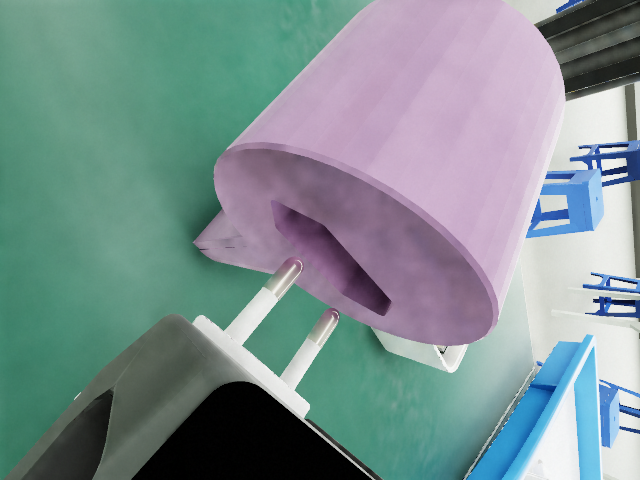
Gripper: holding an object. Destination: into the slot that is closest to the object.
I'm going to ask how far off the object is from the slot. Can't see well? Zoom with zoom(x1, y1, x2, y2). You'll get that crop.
zoom(180, 80, 490, 390)
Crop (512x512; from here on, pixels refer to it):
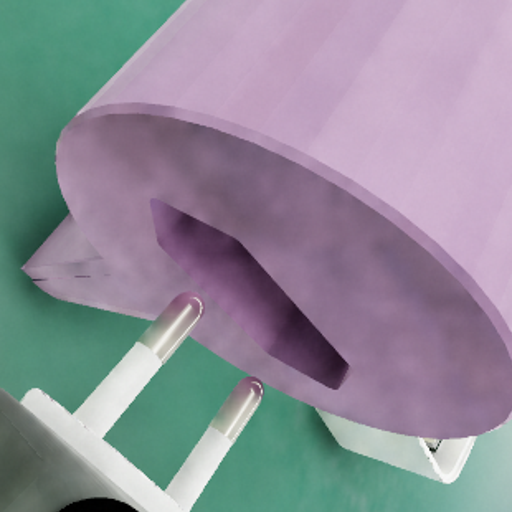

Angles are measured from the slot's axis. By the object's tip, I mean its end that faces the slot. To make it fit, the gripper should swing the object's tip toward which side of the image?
Left

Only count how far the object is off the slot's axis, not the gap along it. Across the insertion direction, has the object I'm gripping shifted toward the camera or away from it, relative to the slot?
It has shifted away from the camera.

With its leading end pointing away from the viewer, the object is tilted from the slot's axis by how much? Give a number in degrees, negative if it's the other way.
1

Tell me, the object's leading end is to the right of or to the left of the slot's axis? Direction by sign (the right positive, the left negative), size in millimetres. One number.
0
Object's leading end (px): (230, 340)
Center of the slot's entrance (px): (255, 307)
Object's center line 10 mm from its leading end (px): (182, 404)
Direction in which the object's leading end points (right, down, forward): [0.57, -0.71, 0.42]
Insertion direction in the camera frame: [0.51, -0.76, 0.40]
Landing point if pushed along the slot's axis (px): (239, 325)
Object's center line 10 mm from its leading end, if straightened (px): (188, 409)
